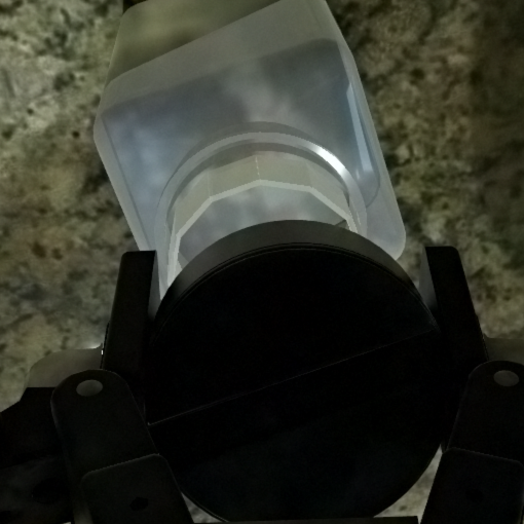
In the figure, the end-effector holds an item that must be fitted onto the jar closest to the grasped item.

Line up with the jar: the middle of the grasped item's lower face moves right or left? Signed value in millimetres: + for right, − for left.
-2

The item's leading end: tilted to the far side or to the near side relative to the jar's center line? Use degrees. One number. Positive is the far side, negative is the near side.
10

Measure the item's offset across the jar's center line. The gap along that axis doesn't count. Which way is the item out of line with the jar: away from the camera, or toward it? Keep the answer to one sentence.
It is out of line toward the camera.

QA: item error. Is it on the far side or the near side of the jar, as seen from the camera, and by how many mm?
Near side, 8 mm

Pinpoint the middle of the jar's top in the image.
(268, 272)

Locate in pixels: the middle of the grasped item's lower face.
(291, 355)

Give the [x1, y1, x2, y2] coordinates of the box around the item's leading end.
[149, 218, 431, 484]

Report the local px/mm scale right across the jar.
4.3

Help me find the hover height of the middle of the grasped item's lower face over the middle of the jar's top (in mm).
51 mm

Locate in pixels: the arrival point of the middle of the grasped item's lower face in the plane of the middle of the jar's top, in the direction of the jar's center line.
(272, 238)

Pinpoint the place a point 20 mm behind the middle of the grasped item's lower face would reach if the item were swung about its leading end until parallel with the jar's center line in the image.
(302, 417)

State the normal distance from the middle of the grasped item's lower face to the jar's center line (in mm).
9 mm
